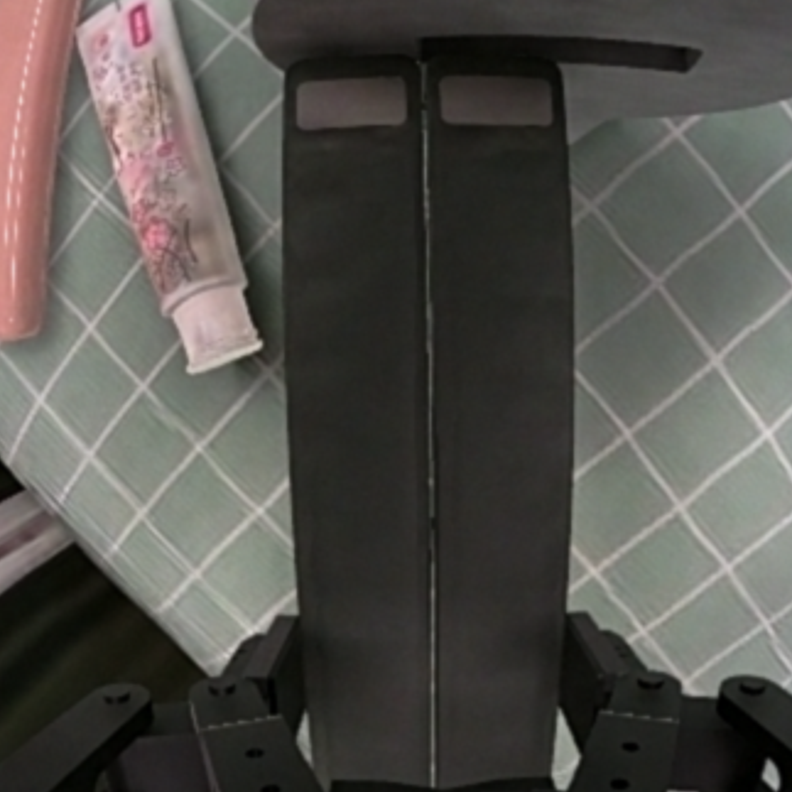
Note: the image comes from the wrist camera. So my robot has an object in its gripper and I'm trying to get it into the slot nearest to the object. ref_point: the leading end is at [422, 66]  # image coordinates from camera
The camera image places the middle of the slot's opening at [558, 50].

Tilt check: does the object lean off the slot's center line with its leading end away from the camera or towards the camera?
Away
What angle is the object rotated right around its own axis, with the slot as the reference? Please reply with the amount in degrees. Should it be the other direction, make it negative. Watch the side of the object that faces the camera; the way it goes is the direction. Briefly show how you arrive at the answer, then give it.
Across its leading end, its midline runs from [294, 72] to [549, 69]
Matched to the slot, that would run from [298, 79] to [551, 62]
So it's rolled about 8° right
So: 8
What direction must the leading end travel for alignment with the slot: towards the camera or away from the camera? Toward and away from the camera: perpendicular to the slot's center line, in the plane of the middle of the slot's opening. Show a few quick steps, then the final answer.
Leading end at [422, 66], slot at [558, 50]
Gap along the axis ≈ 2.6 mm
Pushed straight in, it lands at [422, 55]
Its miss has a component of 5.4 px away from the camera
Scale that way ≈ 1.5 px/mm
Offset = 5.4 / 1.5 = 3.6 mm
So: Towards
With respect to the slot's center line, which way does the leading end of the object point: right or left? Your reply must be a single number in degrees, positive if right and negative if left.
-1
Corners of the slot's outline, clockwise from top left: [408, 37], [708, 49], [686, 73], [419, 63]
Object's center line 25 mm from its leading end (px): [425, 166]
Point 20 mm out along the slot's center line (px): [561, 134]
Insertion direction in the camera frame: [-0.01, -0.95, -0.31]
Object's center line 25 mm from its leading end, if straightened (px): [424, 169]
